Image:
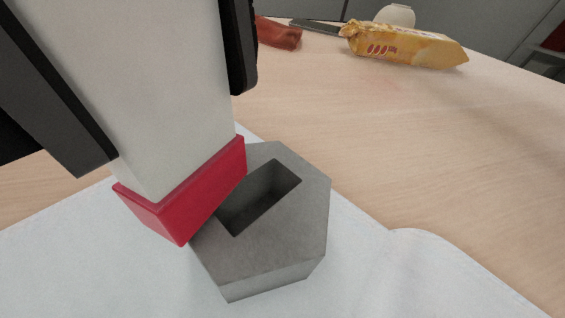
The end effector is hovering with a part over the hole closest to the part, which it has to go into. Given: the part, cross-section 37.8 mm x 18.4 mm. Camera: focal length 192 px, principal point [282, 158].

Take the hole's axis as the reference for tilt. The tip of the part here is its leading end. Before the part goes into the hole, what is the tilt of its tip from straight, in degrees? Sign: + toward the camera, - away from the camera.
+4°

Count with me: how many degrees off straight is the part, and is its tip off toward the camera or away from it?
4 degrees, toward the camera.

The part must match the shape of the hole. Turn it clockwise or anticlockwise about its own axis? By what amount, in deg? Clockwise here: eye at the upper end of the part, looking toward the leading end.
clockwise, 18°

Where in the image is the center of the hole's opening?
[257, 190]

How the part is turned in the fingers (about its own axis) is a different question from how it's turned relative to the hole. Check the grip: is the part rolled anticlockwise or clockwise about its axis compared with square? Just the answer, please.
anticlockwise

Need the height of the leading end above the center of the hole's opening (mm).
1.2 mm

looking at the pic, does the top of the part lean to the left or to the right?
left

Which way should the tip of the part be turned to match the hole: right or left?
Left

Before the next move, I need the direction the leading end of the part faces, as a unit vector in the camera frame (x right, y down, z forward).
[-0.06, 0.73, 0.68]

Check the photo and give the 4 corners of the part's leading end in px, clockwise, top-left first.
[142, 224], [216, 159], [248, 172], [181, 249]

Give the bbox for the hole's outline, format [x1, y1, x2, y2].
[204, 157, 303, 238]

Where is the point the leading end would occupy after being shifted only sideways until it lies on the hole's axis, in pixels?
[257, 189]

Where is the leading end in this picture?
[202, 195]

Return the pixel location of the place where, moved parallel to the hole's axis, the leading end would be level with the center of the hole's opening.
[203, 196]

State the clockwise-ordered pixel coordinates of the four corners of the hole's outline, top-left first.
[204, 202], [274, 157], [303, 180], [233, 238]
